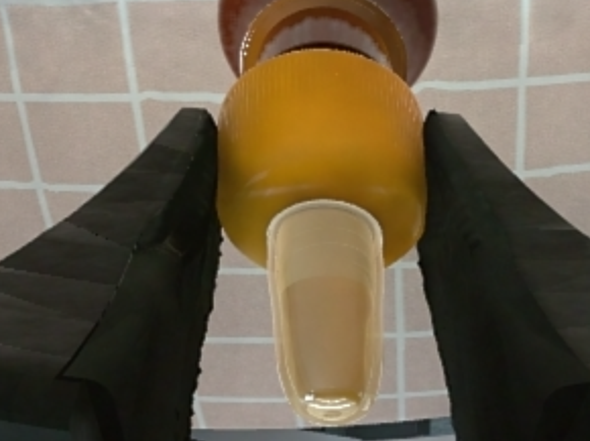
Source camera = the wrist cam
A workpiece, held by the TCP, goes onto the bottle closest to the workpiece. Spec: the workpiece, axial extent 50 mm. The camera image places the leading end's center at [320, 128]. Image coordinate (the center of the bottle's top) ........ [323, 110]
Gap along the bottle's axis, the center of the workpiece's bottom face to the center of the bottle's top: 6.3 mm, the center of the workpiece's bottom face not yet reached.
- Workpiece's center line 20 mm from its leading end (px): [321, 225]
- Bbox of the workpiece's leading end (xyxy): [218, 47, 422, 197]
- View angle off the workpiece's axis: 43°
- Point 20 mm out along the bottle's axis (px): [321, 171]
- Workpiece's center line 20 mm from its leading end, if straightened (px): [317, 195]

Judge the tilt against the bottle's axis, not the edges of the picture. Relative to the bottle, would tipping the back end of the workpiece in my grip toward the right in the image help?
No

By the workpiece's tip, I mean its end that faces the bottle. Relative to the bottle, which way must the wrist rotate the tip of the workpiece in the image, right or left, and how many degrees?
Right, 2 degrees

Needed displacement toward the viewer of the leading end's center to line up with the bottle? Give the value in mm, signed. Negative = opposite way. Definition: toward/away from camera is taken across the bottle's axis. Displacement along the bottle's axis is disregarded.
0.2

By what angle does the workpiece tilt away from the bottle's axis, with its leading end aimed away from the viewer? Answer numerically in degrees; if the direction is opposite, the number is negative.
-16
